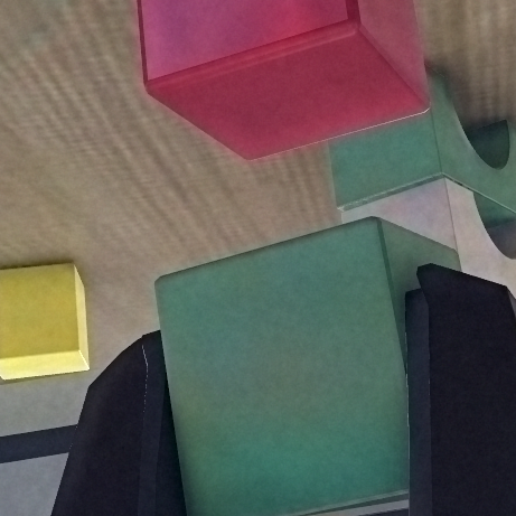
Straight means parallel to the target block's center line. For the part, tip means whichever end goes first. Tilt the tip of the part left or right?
Right

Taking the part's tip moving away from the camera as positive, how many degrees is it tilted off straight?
-5°

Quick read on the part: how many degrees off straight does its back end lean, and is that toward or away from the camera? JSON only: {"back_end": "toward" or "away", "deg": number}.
{"back_end": "away", "deg": 5}

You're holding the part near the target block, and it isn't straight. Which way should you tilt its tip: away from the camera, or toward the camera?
away
